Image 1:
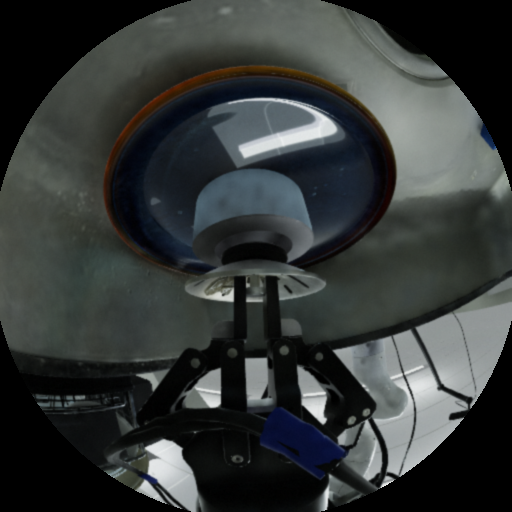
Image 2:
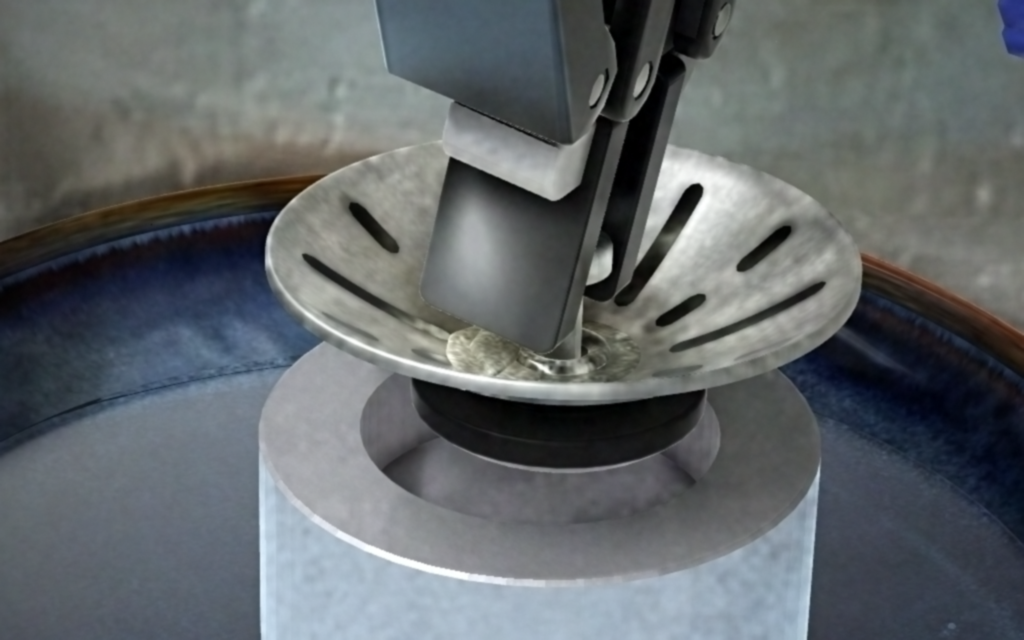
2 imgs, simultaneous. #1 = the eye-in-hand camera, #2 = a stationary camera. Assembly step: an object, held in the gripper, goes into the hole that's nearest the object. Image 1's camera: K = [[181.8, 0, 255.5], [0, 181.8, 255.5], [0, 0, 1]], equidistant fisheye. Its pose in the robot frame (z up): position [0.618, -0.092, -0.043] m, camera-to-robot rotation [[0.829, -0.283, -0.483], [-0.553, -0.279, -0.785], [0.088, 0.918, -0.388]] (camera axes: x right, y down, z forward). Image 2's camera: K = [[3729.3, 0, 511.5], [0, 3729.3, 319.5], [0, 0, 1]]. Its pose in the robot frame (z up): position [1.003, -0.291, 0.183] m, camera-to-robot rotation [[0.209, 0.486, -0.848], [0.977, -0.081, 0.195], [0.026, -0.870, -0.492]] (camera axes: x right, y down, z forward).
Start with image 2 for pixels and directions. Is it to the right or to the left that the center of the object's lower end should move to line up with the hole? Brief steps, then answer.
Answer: Leading end at [557, 416], hole at [540, 427]
Gap along the axis ≈ 2.4 mm
Pushed straight in, it lands at [556, 431]
Its miss has a component of 16.8 px to the right
Scale that way ≈ 7.01 px/mm
Offset = 16.8 / 7.01 = 2.4 mm
Final answer: Left
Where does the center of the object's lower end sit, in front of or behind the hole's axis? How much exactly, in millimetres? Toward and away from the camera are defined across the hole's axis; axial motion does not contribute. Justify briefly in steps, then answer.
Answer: Image 2: leading end at [557, 416], hole at [540, 427]
Image 1: leading end at [254, 252], hole at [253, 250]
Let g be the gap along the axis, d the offset away from image 2's camera, and s the offset to the right in image 2
s ≈ 2.4 mm
In image 2 it looks 1.7 mm out along the axis: 0.86 g + 0.52 d = 1.7
In image 1 it looks 0.0 mm across the axis (right is positive): -0.95 d - 0.32 s = 0.0
Solving: g = 2.5 mm, d = -0.8 mm
Final answer: 0.8 mm in front
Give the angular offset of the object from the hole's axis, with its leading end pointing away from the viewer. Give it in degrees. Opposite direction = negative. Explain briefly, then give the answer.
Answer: If it were straight, the object would be seen about 59° from end-on
It's seen about 62° from end-on
Its back end leans 62 - 59 = 3° away from the viewer, so its leading end points toward the viewer
Final answer: -3
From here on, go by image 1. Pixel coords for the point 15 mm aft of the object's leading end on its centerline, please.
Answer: [254, 275]
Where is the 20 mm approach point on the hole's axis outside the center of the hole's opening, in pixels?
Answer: [256, 280]
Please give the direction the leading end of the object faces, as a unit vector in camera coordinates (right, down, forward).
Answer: [-0.03, -0.93, 0.37]
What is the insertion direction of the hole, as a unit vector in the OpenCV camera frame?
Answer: [-0.09, -0.92, 0.39]
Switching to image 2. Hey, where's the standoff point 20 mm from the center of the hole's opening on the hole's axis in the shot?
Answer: [544, 305]
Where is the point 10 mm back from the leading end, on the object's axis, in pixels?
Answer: [559, 353]
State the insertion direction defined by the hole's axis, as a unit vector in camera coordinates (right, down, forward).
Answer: [-0.03, 0.87, 0.49]
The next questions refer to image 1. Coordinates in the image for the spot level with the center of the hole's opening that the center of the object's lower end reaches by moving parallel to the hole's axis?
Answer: [253, 249]
